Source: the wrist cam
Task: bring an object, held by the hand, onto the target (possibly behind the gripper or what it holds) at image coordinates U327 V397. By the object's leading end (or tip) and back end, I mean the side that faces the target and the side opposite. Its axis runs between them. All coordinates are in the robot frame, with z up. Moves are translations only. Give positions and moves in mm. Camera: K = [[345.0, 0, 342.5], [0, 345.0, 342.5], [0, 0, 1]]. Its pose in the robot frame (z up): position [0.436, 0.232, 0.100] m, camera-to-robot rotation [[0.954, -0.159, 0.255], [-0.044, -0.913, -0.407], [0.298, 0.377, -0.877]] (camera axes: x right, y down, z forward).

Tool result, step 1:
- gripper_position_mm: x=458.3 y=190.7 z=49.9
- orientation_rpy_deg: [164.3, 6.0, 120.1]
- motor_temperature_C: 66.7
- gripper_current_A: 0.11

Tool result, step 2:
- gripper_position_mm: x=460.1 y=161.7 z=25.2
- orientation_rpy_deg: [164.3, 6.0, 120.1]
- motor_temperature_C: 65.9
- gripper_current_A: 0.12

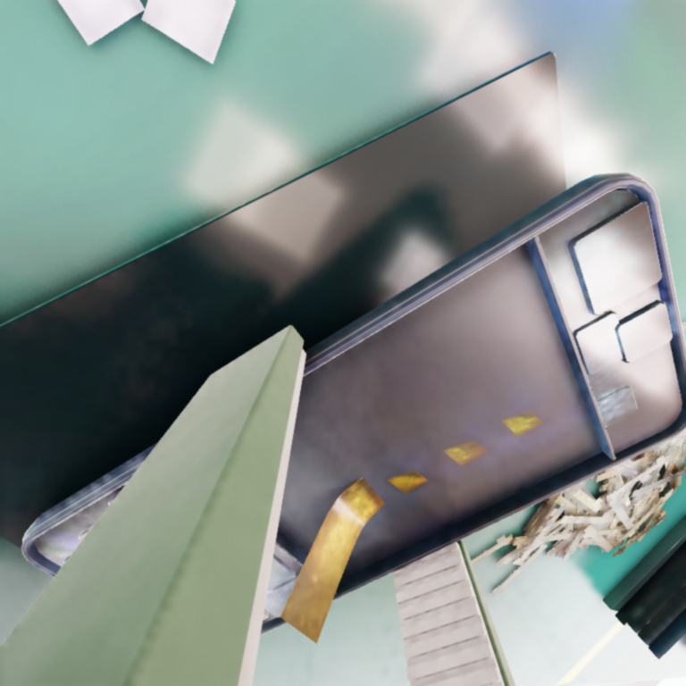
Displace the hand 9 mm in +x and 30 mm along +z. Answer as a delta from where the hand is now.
x=9.0 y=0.0 z=30.0
